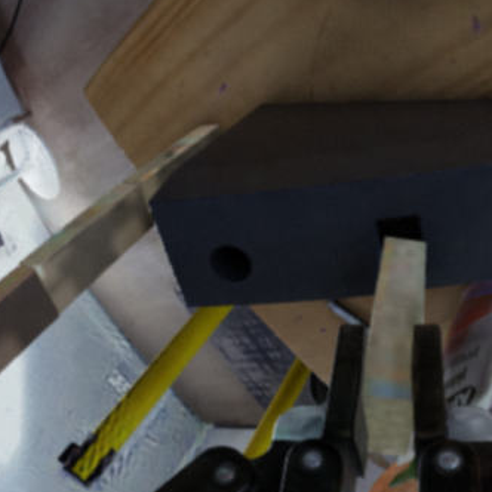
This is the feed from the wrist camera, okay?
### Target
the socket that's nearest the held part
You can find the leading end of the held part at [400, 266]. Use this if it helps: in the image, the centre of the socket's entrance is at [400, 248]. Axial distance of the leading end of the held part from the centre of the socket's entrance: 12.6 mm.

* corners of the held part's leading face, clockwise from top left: [384, 235], [426, 241], [416, 295], [376, 289]
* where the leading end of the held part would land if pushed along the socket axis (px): [399, 248]
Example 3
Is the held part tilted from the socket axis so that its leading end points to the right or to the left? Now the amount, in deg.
5° right
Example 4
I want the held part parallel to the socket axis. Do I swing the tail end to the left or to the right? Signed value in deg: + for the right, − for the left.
+5
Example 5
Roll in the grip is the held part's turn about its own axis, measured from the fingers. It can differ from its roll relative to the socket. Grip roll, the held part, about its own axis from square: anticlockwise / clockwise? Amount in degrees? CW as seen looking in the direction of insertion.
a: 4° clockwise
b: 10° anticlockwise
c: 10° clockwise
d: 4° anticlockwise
c
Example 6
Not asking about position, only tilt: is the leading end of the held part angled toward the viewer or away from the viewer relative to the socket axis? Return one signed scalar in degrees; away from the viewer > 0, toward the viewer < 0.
0
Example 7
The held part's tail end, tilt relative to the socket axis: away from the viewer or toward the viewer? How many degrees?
0°
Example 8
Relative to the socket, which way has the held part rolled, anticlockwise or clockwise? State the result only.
clockwise
